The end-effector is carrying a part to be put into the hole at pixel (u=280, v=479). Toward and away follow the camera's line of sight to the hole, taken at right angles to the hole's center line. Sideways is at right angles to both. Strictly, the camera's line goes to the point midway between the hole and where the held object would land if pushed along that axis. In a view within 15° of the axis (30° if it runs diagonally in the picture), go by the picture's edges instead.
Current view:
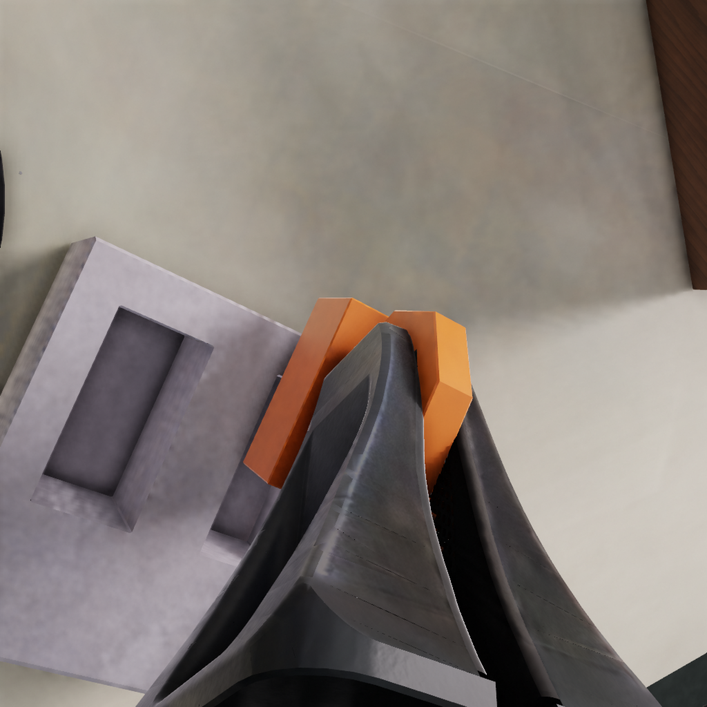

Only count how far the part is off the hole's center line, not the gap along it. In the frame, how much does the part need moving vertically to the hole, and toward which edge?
20 mm, toward the bottom edge

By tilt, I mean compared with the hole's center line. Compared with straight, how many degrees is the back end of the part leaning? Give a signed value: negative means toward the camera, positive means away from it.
-4°
